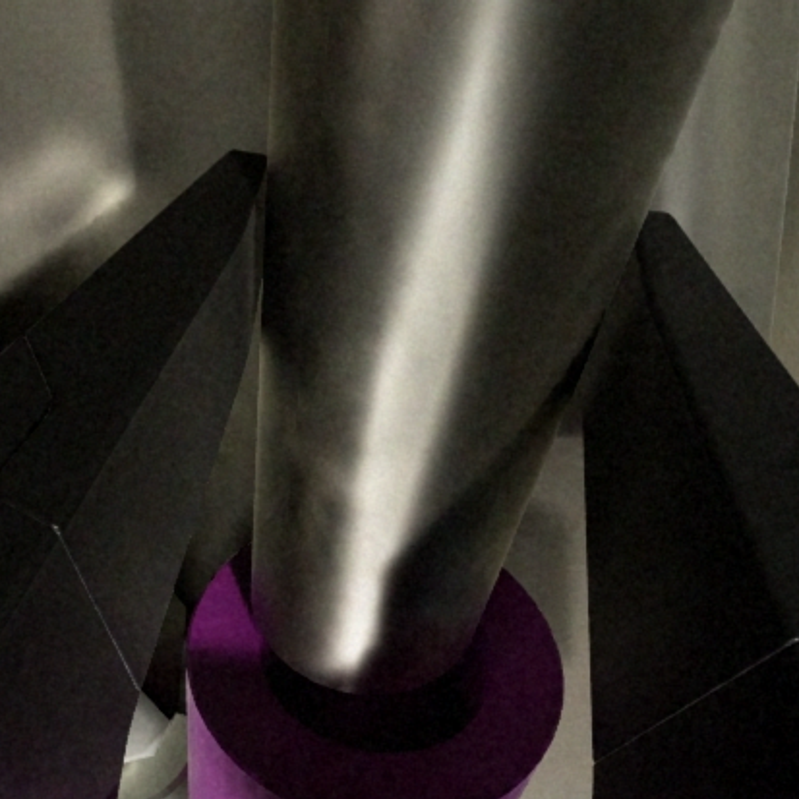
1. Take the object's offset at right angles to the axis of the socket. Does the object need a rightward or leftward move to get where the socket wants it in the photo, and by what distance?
Rightward, 3.6 mm
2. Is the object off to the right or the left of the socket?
It's off to the left.
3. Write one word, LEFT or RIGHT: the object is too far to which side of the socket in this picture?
LEFT
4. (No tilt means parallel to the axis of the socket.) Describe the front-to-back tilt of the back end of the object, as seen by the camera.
Leaning toward the camera
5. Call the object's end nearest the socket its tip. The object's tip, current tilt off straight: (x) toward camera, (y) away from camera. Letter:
y
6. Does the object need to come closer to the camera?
Yes.
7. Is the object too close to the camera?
No.
